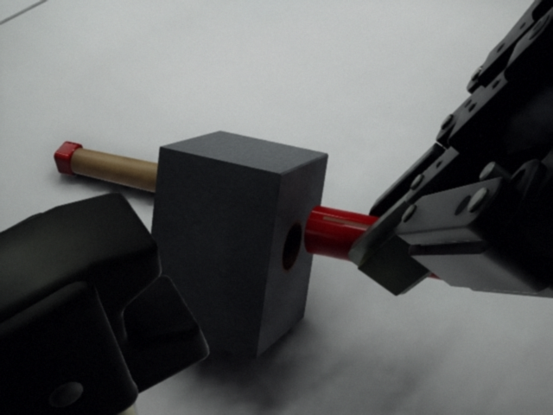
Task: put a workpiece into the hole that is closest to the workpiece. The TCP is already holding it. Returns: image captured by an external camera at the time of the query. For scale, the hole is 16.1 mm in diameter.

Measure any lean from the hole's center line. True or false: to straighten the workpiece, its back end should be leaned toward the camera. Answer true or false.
false

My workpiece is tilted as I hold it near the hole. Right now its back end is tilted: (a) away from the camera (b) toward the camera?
b

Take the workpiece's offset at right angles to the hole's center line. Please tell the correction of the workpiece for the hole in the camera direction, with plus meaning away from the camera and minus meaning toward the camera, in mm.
+4 mm

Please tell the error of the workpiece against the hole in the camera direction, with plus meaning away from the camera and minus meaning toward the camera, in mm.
-4 mm

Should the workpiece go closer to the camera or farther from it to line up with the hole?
Farther

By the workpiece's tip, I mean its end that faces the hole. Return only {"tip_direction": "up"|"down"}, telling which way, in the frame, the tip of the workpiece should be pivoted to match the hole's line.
{"tip_direction": "up"}

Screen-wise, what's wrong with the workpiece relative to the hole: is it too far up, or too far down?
It's too far up on the screen.

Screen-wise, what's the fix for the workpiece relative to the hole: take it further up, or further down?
Take it further down on the screen.

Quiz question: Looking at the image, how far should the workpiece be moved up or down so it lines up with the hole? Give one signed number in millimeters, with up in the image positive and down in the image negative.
-7 mm
